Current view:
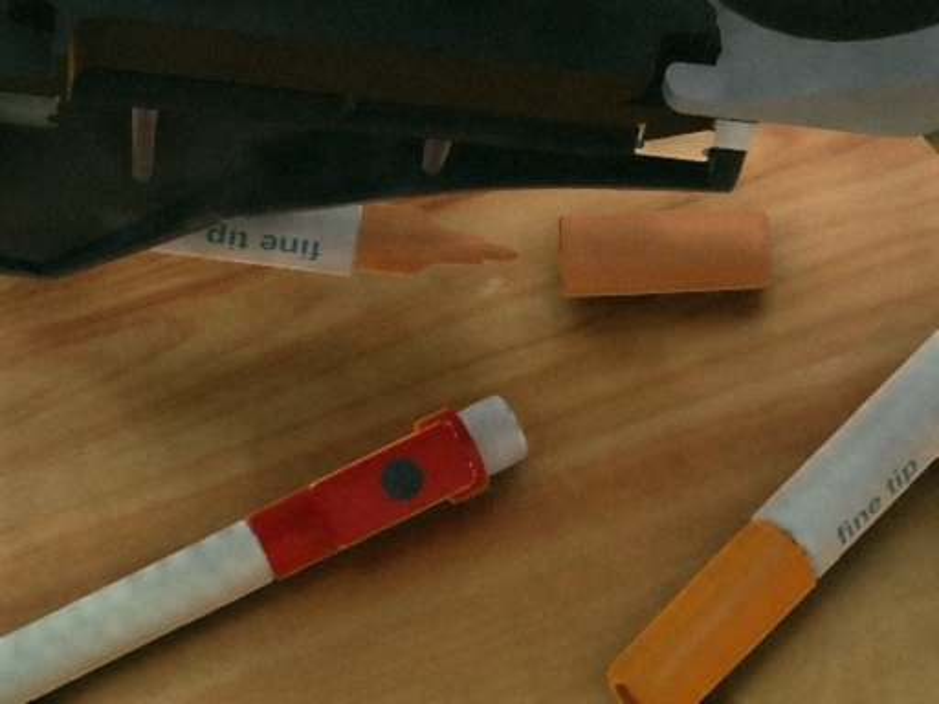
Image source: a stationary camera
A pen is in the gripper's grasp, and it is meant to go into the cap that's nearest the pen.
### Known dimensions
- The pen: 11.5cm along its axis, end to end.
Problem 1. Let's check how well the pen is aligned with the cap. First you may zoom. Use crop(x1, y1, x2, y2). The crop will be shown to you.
crop(270, 50, 590, 370)
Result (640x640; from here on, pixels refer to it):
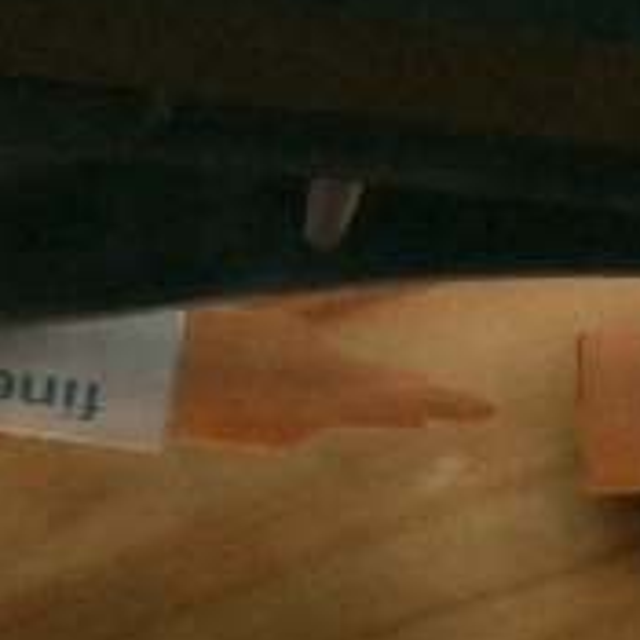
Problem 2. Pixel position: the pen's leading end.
(493, 410)
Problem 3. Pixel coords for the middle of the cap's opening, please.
(582, 411)
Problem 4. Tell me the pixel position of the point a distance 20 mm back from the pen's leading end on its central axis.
(228, 377)
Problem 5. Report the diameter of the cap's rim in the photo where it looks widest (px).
143
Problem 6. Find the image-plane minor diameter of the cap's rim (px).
8
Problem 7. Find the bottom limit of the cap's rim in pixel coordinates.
(584, 484)
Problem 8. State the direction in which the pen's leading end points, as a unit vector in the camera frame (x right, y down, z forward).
[0.99, 0.12, 0.07]
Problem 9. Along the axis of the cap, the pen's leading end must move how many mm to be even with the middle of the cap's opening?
6.5 mm
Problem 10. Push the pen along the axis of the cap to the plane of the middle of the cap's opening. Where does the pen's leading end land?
(579, 407)
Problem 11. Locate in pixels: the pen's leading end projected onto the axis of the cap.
(496, 414)
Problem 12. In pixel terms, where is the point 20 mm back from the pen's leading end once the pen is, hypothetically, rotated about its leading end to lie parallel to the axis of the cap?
(227, 420)
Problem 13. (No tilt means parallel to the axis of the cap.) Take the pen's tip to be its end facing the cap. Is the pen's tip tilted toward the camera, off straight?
No.
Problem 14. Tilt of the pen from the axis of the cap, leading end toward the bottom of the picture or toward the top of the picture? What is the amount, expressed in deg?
9° down
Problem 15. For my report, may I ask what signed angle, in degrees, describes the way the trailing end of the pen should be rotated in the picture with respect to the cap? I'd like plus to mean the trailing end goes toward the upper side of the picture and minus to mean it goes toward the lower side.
-9°
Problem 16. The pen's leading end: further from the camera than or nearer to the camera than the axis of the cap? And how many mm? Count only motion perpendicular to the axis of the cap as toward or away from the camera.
Hard to tell from this view: somewhere between 20.0 mm nearer and 2.0 mm further. A closer look or another angle would help.
